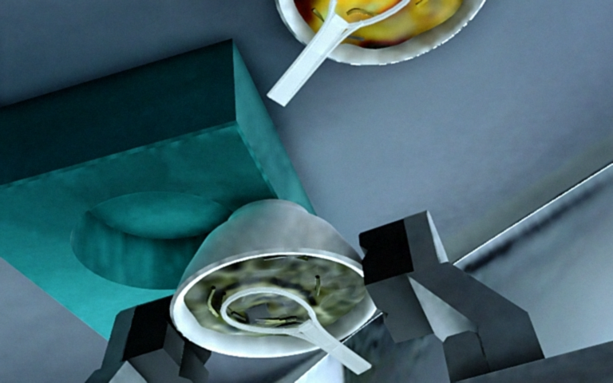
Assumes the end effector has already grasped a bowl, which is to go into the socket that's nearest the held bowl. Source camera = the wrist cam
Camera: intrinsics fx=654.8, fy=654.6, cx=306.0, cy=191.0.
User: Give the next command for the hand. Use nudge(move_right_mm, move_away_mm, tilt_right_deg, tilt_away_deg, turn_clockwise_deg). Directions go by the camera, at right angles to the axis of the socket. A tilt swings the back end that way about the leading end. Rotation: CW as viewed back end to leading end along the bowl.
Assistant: nudge(-24.6, 13.3, 0, 2, 0)
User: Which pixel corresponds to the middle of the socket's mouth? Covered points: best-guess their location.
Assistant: (162, 245)
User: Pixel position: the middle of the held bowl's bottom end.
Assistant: (269, 226)
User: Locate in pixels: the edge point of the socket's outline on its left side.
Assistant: (71, 248)
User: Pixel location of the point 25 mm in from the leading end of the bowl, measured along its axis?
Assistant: (278, 324)
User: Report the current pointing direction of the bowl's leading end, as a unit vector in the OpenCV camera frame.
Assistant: [-0.11, -0.76, 0.64]
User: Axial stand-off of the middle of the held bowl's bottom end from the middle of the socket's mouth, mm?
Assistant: 4.5 mm
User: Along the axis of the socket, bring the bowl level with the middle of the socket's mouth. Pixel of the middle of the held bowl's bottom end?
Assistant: (267, 210)
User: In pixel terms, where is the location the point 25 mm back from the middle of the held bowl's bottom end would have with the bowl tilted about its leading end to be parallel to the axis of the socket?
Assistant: (277, 326)
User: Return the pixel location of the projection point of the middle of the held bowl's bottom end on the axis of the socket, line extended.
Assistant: (162, 261)
